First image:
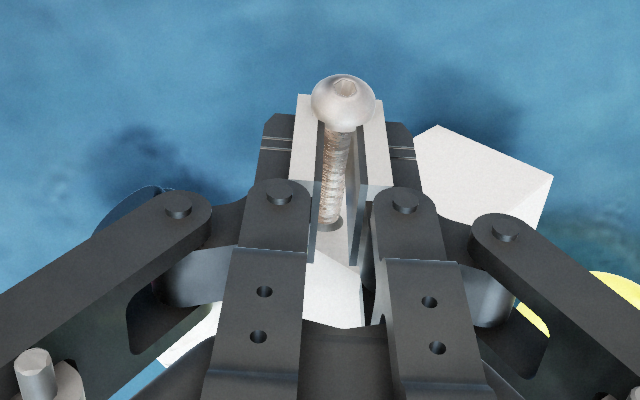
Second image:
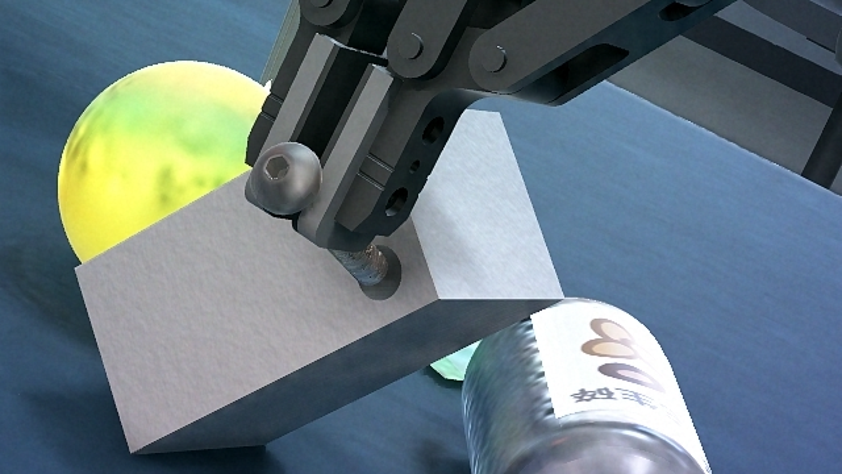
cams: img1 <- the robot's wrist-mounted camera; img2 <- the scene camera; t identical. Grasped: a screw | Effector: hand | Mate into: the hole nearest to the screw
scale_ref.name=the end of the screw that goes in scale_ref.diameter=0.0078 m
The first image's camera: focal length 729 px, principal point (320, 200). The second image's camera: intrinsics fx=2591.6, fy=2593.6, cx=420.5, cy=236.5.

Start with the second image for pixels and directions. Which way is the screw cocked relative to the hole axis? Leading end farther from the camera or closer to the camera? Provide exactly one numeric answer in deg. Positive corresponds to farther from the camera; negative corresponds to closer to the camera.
14
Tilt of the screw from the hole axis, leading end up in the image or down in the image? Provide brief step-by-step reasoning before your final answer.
Leading end at (372, 269)
50 mm back along its center line: (285, 176)
If it were straight, that would be at (224, 267)
The difference has a component of 91.5 px up in the image
At about 5.04 px/mm, that's 91.5 / 5.04 = 18.2 mm
Its rear end leans asin(18.2 / 50) = 21° that way, so its leading end points down in the image
So: Down
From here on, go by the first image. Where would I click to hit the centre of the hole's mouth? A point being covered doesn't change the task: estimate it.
(322, 219)
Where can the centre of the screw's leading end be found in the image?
(325, 214)
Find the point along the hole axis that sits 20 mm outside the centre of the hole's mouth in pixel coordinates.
(331, 158)
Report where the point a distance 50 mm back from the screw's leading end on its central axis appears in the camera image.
(343, 101)
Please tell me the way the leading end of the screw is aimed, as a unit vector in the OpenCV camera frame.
[-0.07, 0.53, 0.85]
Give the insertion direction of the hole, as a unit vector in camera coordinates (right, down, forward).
[-0.12, 0.84, 0.54]
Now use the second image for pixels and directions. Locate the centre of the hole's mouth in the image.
(379, 272)
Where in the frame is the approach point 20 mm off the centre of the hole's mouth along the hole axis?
(323, 272)
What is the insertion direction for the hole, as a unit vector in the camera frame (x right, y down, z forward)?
[0.57, 0.02, 0.82]
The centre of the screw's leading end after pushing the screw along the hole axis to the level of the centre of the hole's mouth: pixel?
(377, 270)
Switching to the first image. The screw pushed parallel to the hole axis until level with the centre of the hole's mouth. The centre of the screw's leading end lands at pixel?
(324, 220)
